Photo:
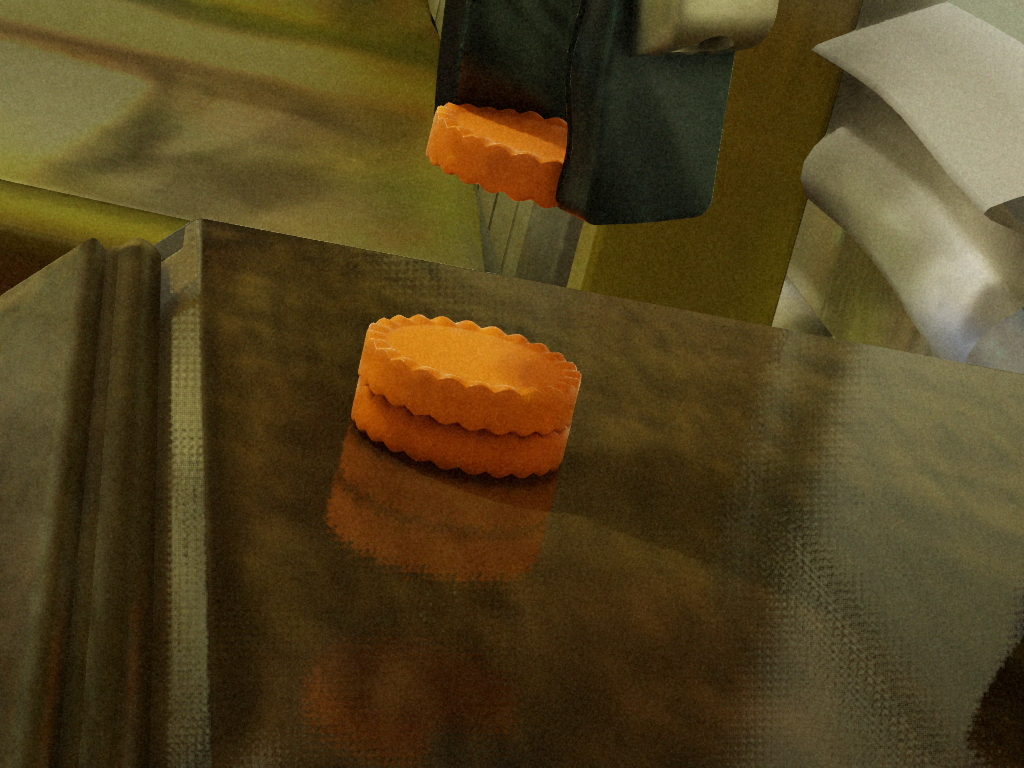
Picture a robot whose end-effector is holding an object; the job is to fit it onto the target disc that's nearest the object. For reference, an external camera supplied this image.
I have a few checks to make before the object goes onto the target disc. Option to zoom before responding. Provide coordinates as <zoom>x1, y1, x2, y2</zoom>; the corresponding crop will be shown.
<zoom>310, 30, 730, 450</zoom>
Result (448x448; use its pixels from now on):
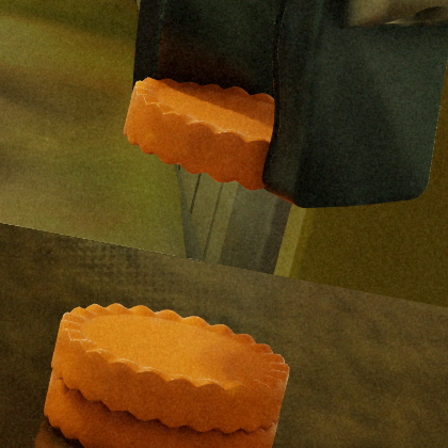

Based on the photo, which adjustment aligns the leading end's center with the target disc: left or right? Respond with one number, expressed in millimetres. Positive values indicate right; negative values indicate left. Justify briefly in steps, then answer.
Leading end at (237, 161), target disc at (176, 342)
Gap along the axis ≈ 25.1 mm
Pushed straight on, it lands at (196, 335)
Its miss has a component of 17.7 px right
Scale that way ≈ 7.32 px/mm
Offset = 17.7 / 7.32 = 2.4 mm
Answer: -2.4

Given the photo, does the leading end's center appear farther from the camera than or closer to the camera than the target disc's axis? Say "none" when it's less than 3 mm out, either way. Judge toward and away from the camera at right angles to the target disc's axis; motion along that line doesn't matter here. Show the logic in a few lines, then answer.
Leading end at (237, 161), target disc at (176, 342)
Gap along the axis ≈ 25.1 mm
Pushed straight on, it lands at (196, 335)
Its miss has a component of 11.7 px farther from the camera
Scale that way ≈ 2.0 px/mm
Offset = 11.7 / 2.0 = 5.8 mm
Answer: farther

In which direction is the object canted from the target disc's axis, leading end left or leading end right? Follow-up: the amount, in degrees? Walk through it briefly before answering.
Leading end at (237, 161)
10 mm back along its center line: (255, 90)
If it were straight, that would be at (253, 89)
The difference has a component of 1.5 px right
At about 7.45 px/mm, that's 1.5 / 7.45 = 0.2 mm
Its rear end leans asin(0.2 / 10) = 1° that way, so its leading end points left
Answer: left, 1 degree

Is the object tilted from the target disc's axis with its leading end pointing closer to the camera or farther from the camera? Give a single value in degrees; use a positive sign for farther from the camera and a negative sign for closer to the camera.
0

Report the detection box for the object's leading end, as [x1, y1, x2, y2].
[122, 124, 350, 199]

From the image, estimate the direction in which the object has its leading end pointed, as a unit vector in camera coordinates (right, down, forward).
[-0.24, 0.93, 0.28]

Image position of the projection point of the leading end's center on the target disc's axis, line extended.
(217, 165)
